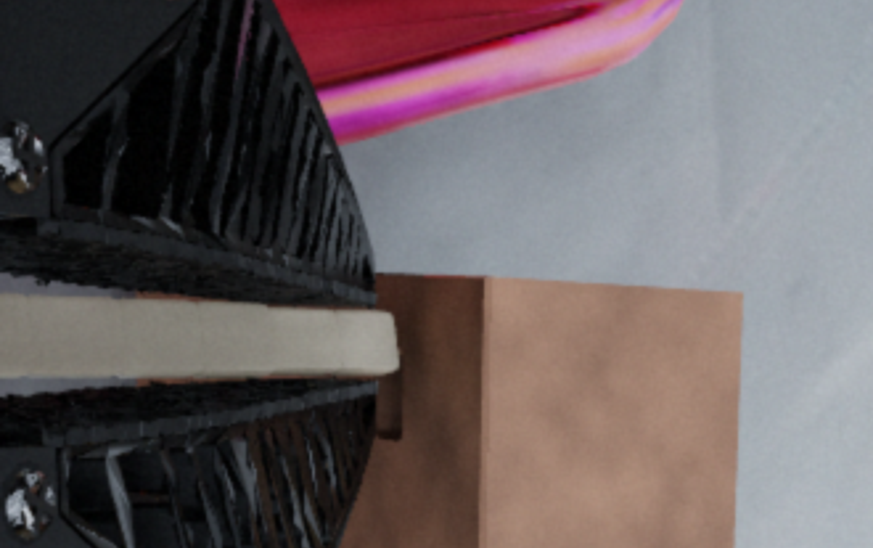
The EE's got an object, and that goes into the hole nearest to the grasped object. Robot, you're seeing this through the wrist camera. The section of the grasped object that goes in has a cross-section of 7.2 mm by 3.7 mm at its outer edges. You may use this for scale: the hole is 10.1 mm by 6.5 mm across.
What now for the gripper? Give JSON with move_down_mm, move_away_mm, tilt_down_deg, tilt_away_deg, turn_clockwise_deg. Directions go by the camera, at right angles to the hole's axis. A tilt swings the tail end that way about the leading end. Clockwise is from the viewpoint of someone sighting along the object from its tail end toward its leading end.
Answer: {"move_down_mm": 5.3, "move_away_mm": 2.8, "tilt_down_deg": -1, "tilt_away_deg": 4, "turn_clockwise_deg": 14}
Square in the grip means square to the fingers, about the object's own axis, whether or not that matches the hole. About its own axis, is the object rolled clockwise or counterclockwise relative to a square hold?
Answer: counterclockwise
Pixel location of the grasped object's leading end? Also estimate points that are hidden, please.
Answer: x=389, y=343
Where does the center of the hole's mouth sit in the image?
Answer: x=388, y=393
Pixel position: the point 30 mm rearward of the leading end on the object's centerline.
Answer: x=106, y=337
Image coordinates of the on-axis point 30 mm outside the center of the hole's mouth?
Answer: x=100, y=389
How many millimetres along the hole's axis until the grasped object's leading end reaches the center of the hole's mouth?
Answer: 1.3 mm
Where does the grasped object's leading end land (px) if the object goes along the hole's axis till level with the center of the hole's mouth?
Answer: x=400, y=344
